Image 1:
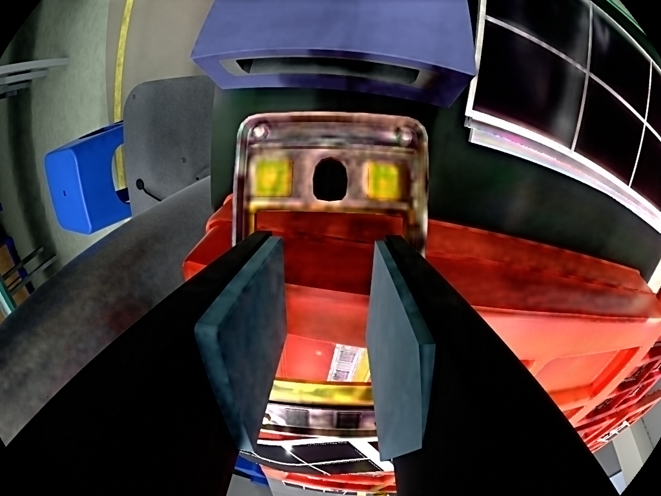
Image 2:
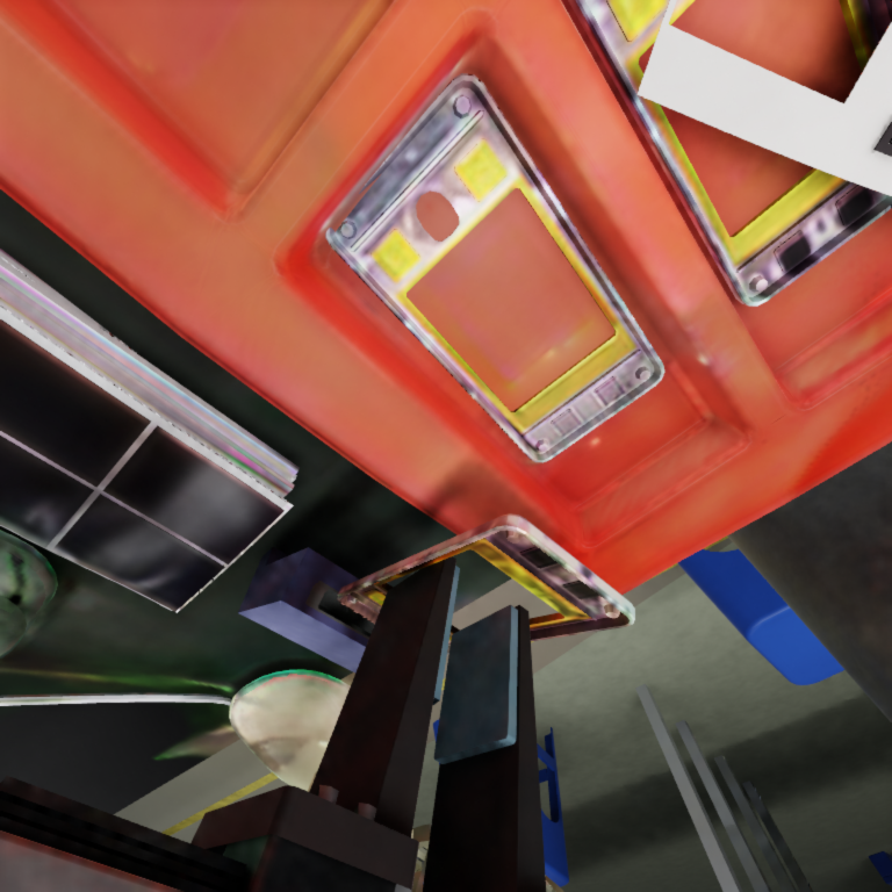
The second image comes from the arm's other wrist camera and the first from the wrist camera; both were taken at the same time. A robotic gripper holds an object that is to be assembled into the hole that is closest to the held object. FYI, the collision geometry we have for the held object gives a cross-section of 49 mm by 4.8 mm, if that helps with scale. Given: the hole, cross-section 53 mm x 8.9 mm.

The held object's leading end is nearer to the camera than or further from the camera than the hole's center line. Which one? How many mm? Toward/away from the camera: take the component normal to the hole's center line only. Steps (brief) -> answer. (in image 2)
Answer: Image 2: leading end at (385, 623), hole at (372, 626)
Image 1: leading end at (332, 114), hole at (324, 66)
Let g be the gap along the axis, d the offset away from image 2's camera, and s the offset downward in image 2
s ≈ -0.4 mm
In image 2 it looks 5.2 mm out along the axis: 0.56 g + 0.83 d = 5.2
In image 1 it looks 12.4 mm out along the axis: 0.84 g + 0.37 d - 0.41 s = 12.4
Solving: g = 16.8 mm, d = -5.1 mm
Answer: 5.1 mm nearer

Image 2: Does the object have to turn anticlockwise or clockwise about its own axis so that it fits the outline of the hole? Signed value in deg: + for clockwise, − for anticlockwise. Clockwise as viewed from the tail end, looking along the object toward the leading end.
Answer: -3

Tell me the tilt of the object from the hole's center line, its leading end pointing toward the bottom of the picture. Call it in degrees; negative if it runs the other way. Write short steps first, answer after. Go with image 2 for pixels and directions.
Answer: Leading end at (385, 623)
50 mm back along its center line: (465, 601)
If it were straight, that would be at (476, 609)
The difference has a component of 9.8 px toward the top of the picture
At about 3.34 px/mm, that's 9.8 / 3.34 = 2.9 mm
Its tail end leans asin(2.9 / 50) = 3° that way, so its leading end points toward the bottom of the picture
Answer: 3

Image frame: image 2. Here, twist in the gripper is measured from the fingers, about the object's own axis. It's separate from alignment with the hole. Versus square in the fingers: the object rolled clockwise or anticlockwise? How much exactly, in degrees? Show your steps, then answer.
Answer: Across its leading end, its midline runs from (382, 629) to (387, 617)
Square in the fingers, that would run from (382, 629) to (387, 617)
So it's rolled about 0°
Answer: 0°

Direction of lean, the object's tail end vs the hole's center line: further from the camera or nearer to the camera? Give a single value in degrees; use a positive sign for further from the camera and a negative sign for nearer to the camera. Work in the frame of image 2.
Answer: -5

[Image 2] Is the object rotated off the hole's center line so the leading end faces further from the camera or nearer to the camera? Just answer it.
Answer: further
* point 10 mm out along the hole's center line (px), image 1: (319, 94)
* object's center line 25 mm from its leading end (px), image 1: (329, 209)
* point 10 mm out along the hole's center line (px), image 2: (385, 624)
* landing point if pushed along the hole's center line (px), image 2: (361, 627)
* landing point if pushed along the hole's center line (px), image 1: (340, 62)
